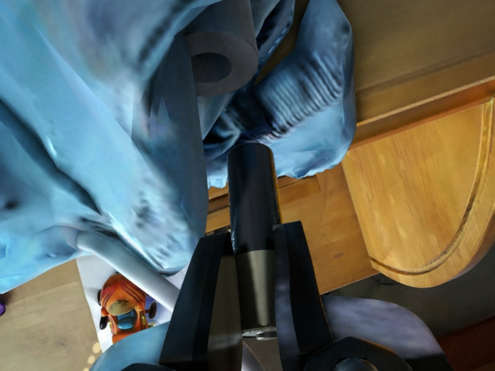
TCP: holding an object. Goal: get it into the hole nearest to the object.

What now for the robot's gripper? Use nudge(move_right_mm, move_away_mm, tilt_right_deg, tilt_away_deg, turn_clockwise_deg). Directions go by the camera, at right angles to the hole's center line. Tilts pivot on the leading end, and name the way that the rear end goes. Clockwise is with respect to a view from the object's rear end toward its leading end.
nudge(-9.8, 2.3, 2, 13, 0)
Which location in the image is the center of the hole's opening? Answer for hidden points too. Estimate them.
(208, 68)
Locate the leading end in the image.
(249, 155)
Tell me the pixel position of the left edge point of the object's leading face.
(226, 156)
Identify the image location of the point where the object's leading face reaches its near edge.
(249, 140)
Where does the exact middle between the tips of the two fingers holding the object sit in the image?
(259, 264)
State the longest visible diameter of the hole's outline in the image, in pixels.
48
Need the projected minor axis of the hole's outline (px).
30
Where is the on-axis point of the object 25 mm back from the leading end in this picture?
(257, 233)
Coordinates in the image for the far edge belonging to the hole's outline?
(210, 82)
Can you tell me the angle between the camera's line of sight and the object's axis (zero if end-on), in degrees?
55
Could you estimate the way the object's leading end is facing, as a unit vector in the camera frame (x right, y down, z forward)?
[-0.08, -0.86, 0.50]
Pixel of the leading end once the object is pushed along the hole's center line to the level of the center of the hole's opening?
(237, 61)
